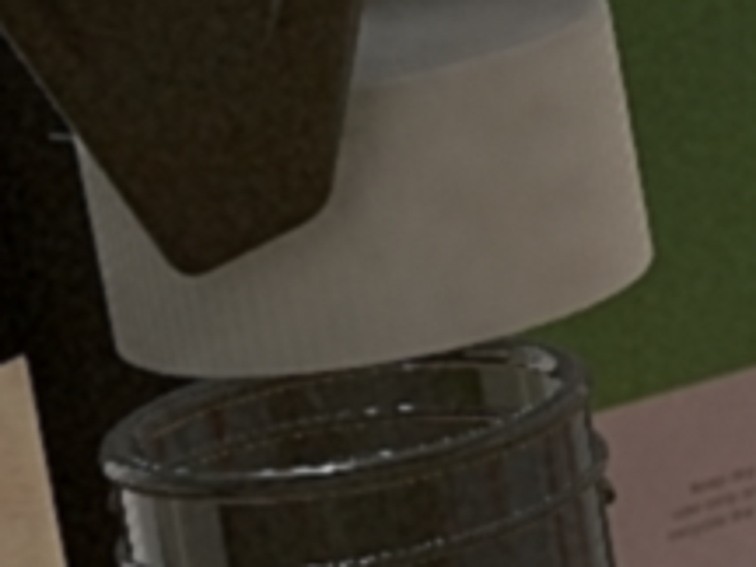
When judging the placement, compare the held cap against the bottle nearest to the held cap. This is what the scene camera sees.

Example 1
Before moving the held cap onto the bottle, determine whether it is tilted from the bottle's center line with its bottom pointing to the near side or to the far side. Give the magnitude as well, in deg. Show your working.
Bottom at (385, 299)
10 mm back along its center line: (359, 159)
If it were straight, that would be at (361, 158)
The difference has a component of 0.2 px to the far side
At about 2.96 px/mm, that's 0.2 / 2.96 = 0.1 mm
Its rear end leans asin(0.1 / 10) = 1° that way, so its bottom points to the near side
Answer: near side, 1°
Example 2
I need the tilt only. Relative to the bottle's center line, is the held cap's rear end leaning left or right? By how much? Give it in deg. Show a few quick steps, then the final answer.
Bottom at (385, 299)
10 mm back along its center line: (359, 159)
If it were straight, that would be at (361, 158)
The difference has a component of 1.7 px left
At about 14.71 px/mm, that's 1.7 / 14.71 = 0.1 mm
Its rear end leans asin(0.1 / 10) = 1° that way, so its bottom points right
Answer: left, 1°
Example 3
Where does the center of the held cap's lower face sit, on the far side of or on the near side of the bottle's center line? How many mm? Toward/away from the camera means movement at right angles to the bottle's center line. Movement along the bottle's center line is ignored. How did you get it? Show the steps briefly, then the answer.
Bottom at (385, 299), bottle at (344, 402)
Gap along the axis ≈ 3.2 mm
Pushed straight on, it lands at (393, 344)
Its miss has a component of 48.7 px to the far side
Scale that way ≈ 3.52 px/mm
Offset = 48.7 / 3.52 = 13.8 mm
Answer: far side, 13.8 mm
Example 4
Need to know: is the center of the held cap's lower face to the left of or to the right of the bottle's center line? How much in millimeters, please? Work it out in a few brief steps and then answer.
Bottom at (385, 299), bottle at (344, 402)
Gap along the axis ≈ 3.2 mm
Pushed straight on, it lands at (393, 344)
Its miss has a component of 58.2 px right
Scale that way ≈ 14.83 px/mm
Offset = 58.2 / 14.83 = 3.9 mm
Answer: right, 3.9 mm
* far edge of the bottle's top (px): (335, 344)
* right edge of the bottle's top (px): (592, 360)
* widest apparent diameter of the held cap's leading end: 543 px
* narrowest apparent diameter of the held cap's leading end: 120 px
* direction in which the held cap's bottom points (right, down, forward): [0.15, 0.94, 0.30]
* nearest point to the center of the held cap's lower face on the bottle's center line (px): (336, 356)
